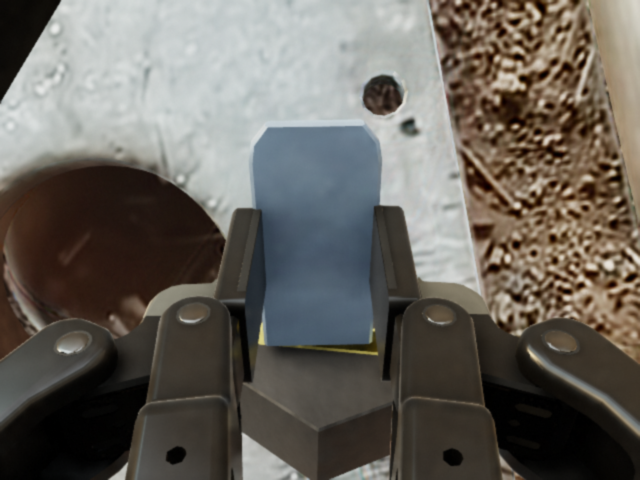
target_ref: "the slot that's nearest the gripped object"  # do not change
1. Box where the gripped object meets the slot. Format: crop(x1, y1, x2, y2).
crop(150, 90, 510, 450)
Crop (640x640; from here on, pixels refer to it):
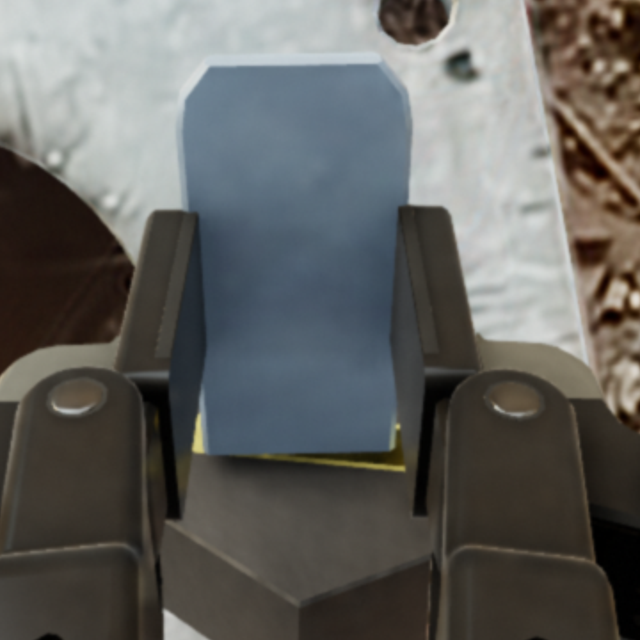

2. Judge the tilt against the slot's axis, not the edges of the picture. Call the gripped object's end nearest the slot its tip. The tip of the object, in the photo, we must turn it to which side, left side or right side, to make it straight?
left

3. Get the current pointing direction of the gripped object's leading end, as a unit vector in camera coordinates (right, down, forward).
[0.01, 0.85, 0.53]

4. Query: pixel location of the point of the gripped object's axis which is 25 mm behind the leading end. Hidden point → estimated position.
(297, 314)

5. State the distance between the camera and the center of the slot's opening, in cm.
16.0 cm

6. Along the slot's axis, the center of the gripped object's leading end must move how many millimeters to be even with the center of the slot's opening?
3.4 mm

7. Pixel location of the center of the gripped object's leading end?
(299, 444)

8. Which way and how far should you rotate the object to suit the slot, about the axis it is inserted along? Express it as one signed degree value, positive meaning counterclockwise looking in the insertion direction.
-7°

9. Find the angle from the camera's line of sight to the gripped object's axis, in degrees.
47

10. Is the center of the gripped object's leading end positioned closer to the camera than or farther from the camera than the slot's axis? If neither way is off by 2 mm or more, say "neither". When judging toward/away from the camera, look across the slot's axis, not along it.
closer

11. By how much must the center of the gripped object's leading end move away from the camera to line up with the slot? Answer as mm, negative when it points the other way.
4.5

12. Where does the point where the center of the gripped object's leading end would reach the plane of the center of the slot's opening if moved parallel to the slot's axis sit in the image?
(298, 459)

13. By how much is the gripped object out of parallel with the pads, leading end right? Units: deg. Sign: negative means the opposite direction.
1

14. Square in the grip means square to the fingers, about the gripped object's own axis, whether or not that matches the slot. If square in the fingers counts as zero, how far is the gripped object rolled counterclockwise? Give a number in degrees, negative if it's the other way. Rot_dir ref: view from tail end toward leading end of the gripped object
1

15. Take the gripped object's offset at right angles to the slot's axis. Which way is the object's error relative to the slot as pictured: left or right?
Left

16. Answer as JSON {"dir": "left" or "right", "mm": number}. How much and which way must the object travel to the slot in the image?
{"dir": "right", "mm": 3.4}

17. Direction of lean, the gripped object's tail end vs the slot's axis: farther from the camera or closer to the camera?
farther

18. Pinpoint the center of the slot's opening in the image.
(320, 440)
